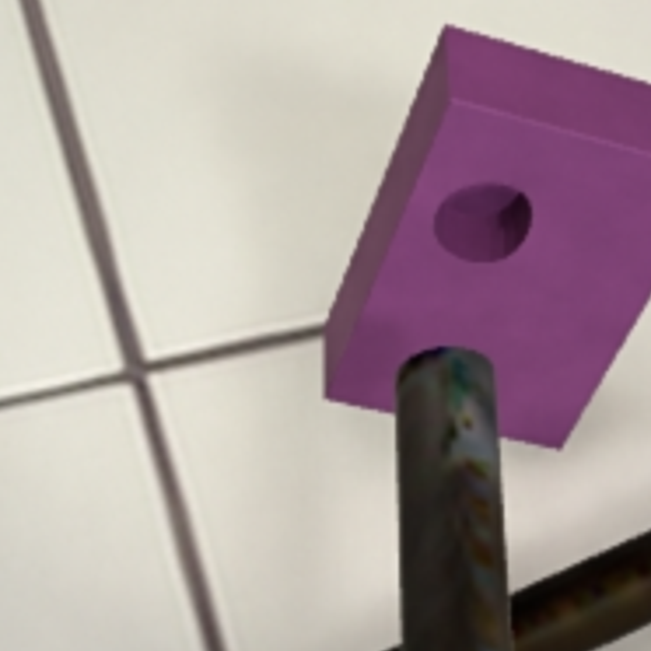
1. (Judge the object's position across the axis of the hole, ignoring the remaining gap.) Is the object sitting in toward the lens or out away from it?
out
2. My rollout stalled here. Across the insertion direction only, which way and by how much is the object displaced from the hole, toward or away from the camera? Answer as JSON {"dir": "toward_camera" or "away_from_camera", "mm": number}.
{"dir": "away_from_camera", "mm": 4.5}
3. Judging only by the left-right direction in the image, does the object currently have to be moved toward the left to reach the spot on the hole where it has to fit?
No
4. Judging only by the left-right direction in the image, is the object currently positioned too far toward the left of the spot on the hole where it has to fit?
Yes
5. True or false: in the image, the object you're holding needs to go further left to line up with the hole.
False
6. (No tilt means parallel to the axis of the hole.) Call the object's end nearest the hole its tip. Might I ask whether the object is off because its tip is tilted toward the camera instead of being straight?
Yes
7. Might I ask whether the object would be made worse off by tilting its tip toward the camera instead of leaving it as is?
Yes
